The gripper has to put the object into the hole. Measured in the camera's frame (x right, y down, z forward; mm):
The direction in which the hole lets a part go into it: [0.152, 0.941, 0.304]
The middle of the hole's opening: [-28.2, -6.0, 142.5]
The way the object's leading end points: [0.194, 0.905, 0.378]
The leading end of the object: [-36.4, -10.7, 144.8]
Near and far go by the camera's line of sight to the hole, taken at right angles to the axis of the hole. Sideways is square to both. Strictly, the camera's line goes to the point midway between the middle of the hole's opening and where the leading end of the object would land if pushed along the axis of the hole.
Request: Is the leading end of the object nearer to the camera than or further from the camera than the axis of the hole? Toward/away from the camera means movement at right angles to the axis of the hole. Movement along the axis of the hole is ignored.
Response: Further
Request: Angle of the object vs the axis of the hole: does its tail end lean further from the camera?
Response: No
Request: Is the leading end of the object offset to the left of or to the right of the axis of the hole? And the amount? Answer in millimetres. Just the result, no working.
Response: 6.3 mm left
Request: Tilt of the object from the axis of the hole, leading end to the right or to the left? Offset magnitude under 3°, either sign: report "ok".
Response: Right
